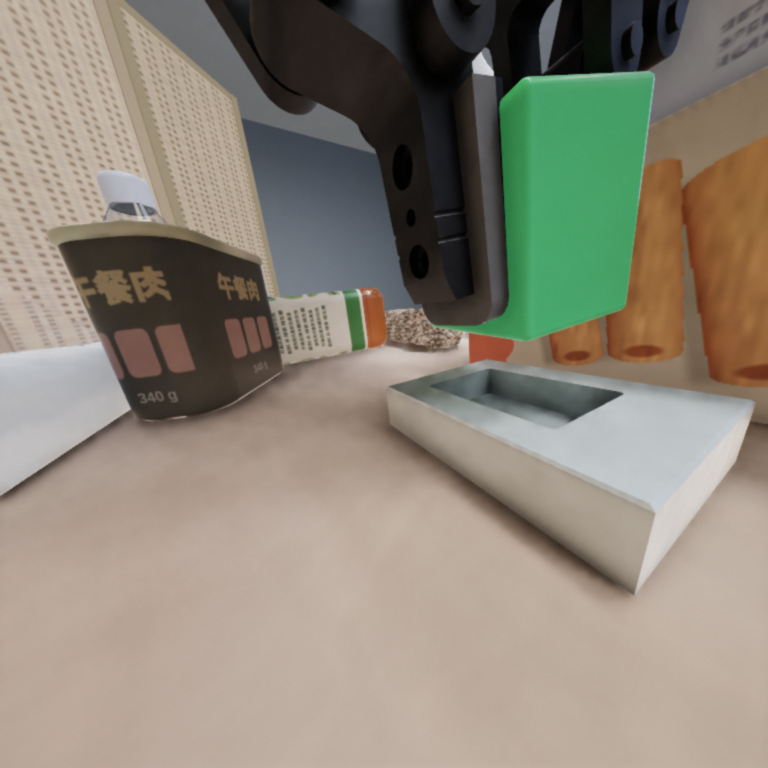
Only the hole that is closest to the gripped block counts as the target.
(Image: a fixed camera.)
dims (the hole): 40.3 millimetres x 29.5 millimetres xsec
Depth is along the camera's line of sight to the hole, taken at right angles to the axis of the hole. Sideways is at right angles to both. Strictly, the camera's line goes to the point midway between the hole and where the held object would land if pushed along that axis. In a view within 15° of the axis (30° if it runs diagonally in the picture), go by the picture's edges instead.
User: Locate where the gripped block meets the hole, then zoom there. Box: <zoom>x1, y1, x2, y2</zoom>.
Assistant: <zoom>290, 30, 750, 490</zoom>
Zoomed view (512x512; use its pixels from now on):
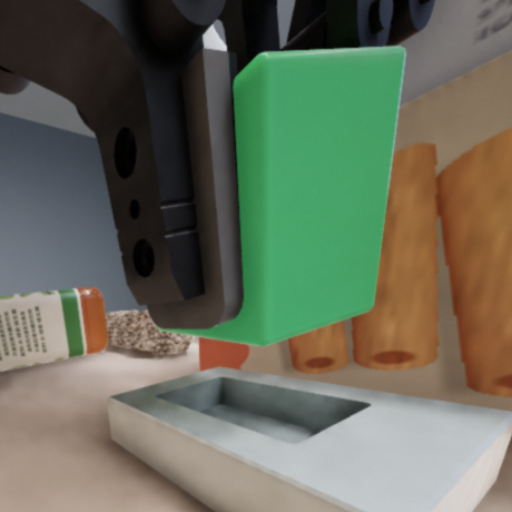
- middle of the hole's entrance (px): (247, 399)
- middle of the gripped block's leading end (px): (244, 323)
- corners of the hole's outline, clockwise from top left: (153, 396), (221, 375), (373, 404), (296, 445)
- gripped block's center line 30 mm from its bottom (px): (239, 183)
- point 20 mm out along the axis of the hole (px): (250, 320)
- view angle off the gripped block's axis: 78 degrees
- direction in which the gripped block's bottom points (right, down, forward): [0.21, 0.91, 0.36]
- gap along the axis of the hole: 19.0 mm
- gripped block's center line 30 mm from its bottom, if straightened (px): (249, 184)
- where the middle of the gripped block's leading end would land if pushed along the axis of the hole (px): (241, 395)
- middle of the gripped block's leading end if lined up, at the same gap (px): (250, 324)
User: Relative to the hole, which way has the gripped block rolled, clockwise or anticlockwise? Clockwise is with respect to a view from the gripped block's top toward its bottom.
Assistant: clockwise
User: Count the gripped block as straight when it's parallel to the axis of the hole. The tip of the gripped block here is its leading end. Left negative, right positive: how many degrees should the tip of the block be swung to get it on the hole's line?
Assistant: -4°
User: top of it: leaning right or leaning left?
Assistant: left
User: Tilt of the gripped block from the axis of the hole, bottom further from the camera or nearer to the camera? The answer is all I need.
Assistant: further
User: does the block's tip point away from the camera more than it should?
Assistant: yes
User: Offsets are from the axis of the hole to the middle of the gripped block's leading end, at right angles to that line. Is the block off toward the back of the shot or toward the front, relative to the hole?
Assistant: Toward the back
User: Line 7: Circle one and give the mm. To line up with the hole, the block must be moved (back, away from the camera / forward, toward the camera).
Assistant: Forward, toward the camera, 3.2 mm
